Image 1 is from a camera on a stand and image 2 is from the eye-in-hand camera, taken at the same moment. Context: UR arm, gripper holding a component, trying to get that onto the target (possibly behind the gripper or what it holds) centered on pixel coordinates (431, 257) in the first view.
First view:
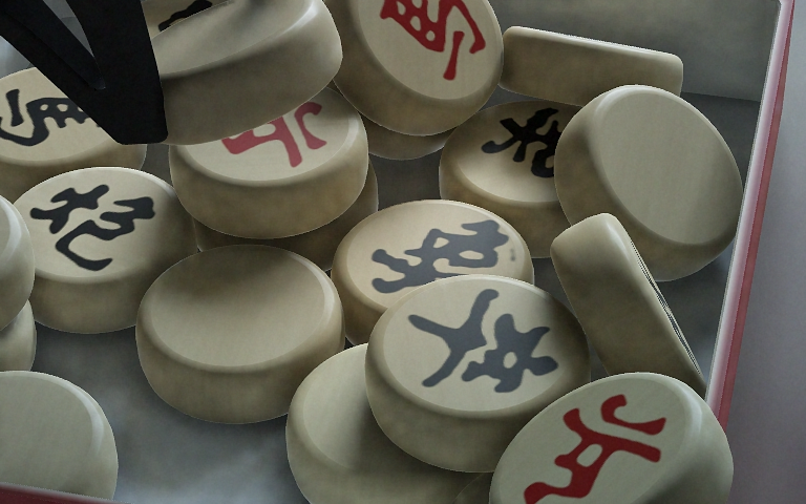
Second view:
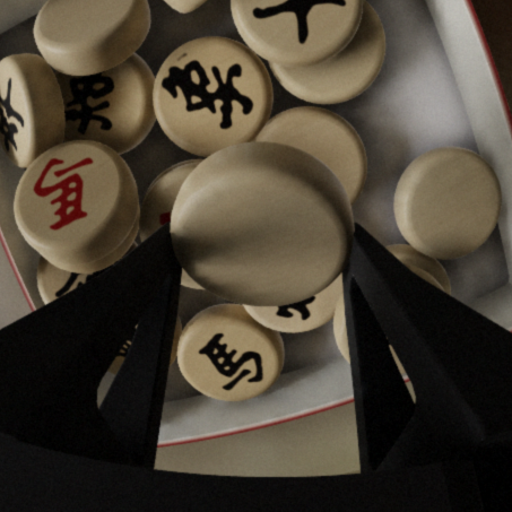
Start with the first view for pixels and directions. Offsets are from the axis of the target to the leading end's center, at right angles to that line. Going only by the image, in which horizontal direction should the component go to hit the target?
Rightward

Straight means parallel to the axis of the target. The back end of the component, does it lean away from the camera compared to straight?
Yes

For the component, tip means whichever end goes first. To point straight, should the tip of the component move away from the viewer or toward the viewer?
away

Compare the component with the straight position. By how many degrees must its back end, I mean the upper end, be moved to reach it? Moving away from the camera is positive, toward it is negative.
-17°

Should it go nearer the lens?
Yes

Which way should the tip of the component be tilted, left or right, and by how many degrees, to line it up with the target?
Left, 17 degrees

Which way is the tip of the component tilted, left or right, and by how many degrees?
Right, 17 degrees
